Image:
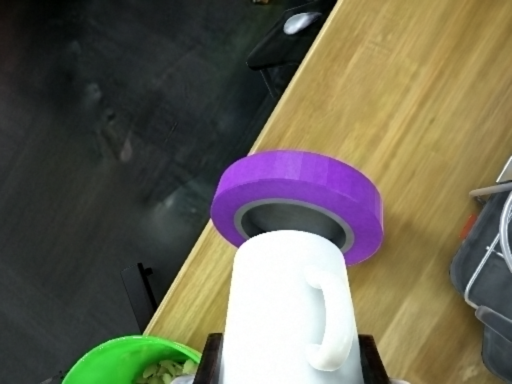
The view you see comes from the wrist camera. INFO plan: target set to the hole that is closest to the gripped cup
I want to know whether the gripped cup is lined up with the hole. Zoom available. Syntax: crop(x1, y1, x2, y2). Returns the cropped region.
crop(160, 84, 460, 384)
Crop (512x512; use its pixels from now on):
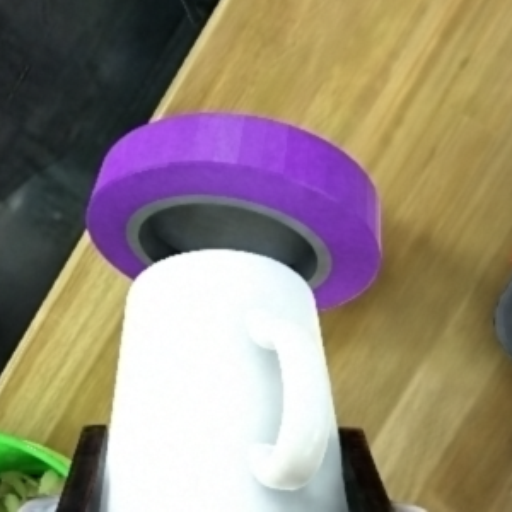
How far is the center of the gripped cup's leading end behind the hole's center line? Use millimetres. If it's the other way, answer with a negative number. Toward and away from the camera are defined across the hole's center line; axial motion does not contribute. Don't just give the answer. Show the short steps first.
Leading end at (219, 293), hole at (225, 254)
Gap along the axis ≈ 16.0 mm
Pushed straight in, it lands at (226, 255)
Its miss has a component of 1.2 px away from the viewer
Scale that way ≈ 1.27 px/mm
Offset = 1.2 / 1.27 = 0.9 mm
Answer: 0.9
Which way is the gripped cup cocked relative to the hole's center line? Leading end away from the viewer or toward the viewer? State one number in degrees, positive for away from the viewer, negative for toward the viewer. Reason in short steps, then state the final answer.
If it were straight, the gripped cup would be seen about 65° from end-on
It's seen about 59° from end-on
Its back end leans 65 - 59 = 6° toward the viewer, so its leading end points away from the viewer
Answer: 6
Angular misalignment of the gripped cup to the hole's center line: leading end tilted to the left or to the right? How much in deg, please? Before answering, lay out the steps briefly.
Leading end at (219, 293)
50 mm back along its center line: (224, 433)
If it were straight, that would be at (196, 435)
The difference has a component of 26.8 px to the right
At about 3.22 px/mm, that's 26.8 / 3.22 = 8.3 mm
Its back end leans asin(8.3 / 50) = 10° that way, so its leading end points to the left
Answer: 10° left
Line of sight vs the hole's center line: 61°
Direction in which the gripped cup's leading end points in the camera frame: [0.04, -0.75, 0.66]
